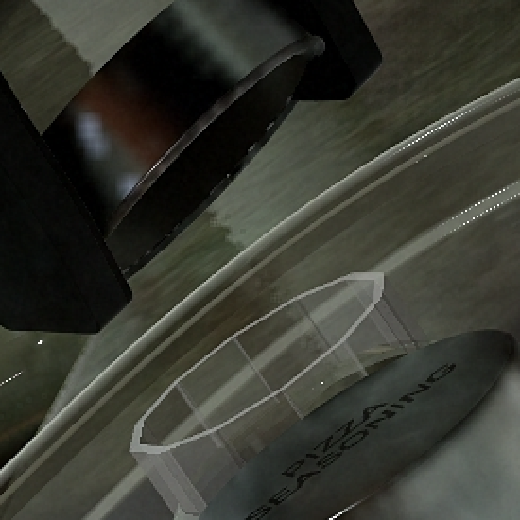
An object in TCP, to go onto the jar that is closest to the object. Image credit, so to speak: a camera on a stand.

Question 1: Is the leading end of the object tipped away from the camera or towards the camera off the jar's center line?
Towards
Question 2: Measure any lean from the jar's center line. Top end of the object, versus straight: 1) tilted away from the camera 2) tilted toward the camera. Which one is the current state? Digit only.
1
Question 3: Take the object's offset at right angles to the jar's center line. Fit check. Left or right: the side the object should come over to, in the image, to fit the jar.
Left
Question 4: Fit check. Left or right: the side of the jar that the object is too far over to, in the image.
Right
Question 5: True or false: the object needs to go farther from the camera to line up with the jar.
False
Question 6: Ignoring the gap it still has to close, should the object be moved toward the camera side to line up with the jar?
Yes
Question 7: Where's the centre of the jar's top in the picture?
(256, 361)
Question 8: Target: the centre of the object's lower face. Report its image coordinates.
(199, 176)
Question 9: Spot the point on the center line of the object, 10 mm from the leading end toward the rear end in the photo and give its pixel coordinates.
(140, 120)
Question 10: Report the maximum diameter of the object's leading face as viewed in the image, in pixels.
368
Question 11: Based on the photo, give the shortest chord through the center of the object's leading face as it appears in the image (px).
60
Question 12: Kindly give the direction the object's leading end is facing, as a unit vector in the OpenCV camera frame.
[0.71, 0.69, -0.16]
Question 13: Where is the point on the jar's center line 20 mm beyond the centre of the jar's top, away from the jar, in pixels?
(166, 229)
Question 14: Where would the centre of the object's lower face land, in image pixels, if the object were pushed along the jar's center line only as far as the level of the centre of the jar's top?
(300, 324)
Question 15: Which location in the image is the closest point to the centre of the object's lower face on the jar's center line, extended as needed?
(154, 213)
